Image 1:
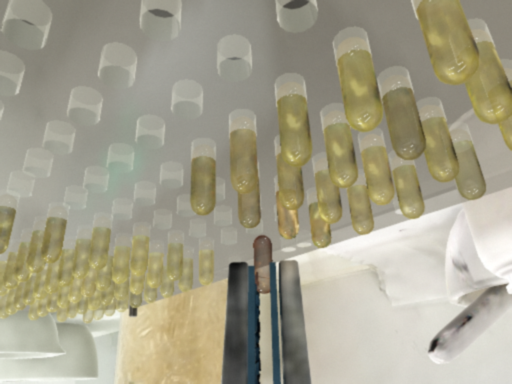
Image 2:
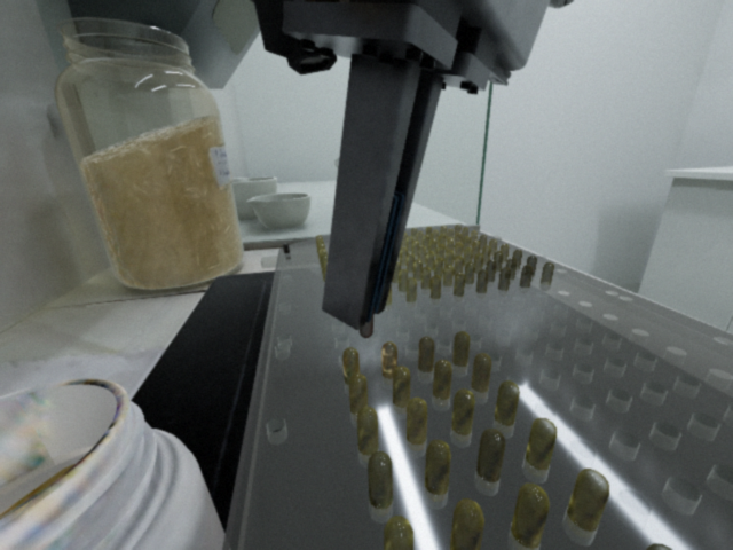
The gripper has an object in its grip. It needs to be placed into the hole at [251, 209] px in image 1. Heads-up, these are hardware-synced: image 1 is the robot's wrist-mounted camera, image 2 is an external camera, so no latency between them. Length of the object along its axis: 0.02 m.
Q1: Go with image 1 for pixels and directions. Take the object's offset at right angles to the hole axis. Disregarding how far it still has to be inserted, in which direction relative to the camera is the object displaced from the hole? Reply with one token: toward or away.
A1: away

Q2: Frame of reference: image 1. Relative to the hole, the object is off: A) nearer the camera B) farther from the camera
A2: B

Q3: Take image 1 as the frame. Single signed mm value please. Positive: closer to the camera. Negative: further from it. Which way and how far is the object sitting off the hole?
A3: -5.5

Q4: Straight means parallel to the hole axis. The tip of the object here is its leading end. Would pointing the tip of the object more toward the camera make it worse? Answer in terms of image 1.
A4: No

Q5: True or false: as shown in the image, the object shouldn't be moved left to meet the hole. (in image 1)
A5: False

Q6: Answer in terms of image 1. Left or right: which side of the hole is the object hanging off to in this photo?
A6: right
